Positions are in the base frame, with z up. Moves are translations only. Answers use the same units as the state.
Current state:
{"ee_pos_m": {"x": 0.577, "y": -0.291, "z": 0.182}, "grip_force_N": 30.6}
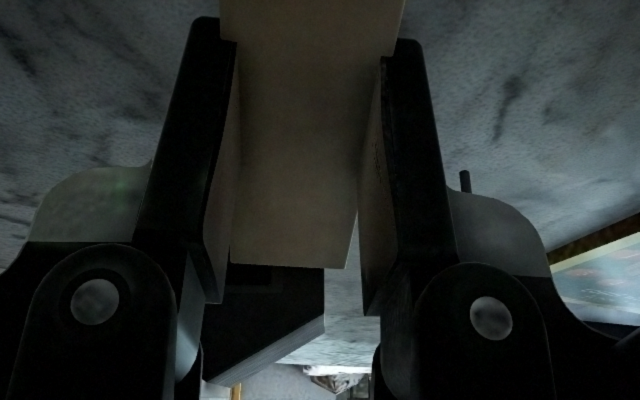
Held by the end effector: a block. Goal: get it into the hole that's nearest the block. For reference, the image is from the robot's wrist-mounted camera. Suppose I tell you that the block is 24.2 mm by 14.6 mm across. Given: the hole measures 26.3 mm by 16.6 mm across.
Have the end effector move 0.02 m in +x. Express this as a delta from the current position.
{"x": 0.020, "y": 0.000, "z": 0.000}
